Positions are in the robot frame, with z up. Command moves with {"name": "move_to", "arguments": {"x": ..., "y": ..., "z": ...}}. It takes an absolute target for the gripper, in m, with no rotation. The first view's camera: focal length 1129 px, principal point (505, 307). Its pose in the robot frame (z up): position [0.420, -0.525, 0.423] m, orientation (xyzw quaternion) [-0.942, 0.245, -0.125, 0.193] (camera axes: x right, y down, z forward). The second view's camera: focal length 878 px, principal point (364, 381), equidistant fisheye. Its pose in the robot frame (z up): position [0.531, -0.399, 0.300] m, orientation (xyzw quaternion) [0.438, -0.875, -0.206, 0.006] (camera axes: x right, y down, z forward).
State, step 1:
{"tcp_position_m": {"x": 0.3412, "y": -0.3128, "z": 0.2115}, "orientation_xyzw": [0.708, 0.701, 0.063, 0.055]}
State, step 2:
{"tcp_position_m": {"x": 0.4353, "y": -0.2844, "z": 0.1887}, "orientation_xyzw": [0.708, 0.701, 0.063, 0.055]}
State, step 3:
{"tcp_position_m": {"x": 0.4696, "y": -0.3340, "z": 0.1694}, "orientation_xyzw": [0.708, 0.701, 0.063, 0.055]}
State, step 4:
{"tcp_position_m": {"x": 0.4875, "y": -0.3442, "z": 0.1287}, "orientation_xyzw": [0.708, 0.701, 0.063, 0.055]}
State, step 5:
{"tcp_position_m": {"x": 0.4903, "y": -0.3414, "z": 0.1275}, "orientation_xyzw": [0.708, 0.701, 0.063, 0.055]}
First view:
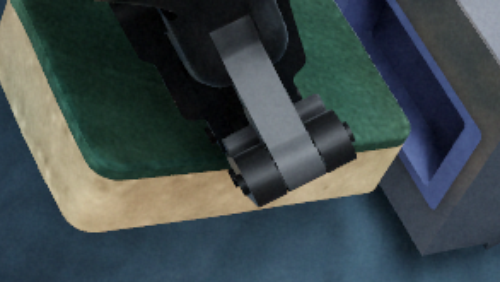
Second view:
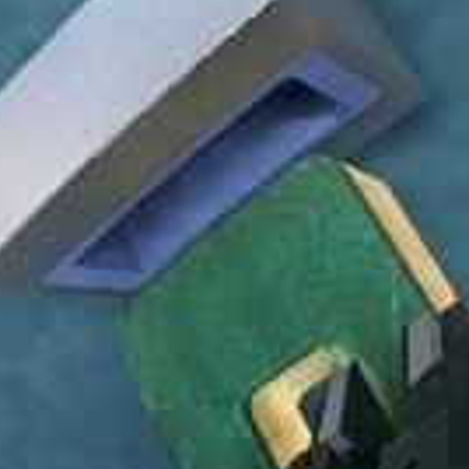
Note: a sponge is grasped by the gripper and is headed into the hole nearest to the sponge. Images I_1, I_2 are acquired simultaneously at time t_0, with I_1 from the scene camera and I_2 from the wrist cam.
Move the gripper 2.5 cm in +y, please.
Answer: {"name": "move_to", "arguments": {"x": 0.4903, "y": -0.3164, "z": 0.1275}}
